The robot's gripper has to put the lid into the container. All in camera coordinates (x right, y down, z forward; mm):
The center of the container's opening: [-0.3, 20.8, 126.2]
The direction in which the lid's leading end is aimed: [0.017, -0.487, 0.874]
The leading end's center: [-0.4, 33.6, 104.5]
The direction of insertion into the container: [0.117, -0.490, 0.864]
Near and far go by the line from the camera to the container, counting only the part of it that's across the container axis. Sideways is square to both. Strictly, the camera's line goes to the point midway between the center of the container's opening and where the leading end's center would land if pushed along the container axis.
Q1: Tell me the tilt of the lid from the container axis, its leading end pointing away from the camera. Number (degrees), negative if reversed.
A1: 1.2

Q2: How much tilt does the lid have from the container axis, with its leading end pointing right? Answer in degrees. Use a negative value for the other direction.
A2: -5.6

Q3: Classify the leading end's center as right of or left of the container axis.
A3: Right
